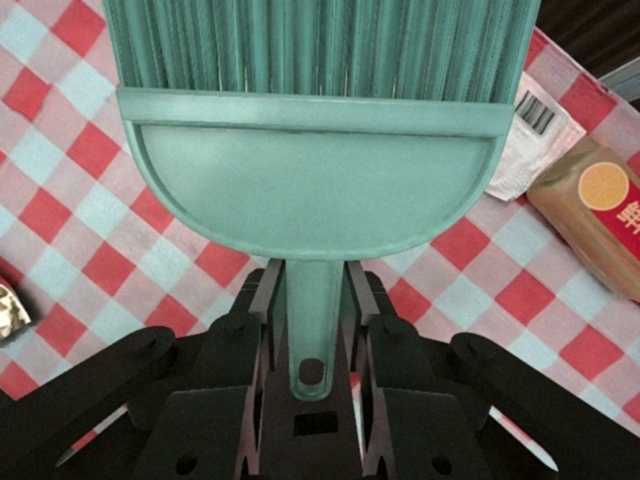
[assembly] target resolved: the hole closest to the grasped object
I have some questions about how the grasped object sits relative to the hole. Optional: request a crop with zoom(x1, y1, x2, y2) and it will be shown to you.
zoom(180, 230, 430, 480)
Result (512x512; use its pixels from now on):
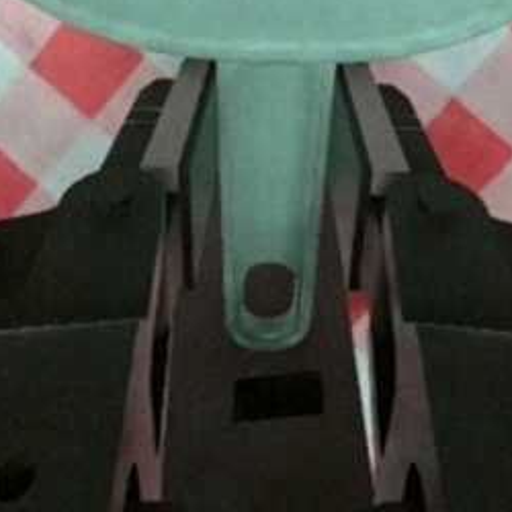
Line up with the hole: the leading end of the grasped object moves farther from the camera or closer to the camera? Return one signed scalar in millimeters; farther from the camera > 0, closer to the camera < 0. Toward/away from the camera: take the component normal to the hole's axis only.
0.8
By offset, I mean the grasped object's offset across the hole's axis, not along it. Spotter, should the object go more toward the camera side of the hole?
No
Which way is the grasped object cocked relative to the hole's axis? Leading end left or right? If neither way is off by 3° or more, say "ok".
left
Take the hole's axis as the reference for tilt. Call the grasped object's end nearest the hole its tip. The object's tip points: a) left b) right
a
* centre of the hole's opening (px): (277, 395)
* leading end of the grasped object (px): (267, 337)
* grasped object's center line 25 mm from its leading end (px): (269, 260)
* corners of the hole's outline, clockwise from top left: (234, 378), (321, 369), (324, 413), (231, 423)
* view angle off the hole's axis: 33.8°
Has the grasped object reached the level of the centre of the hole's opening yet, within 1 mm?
no
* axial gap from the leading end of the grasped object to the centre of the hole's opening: 22.6 mm
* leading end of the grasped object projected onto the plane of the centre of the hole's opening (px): (280, 397)
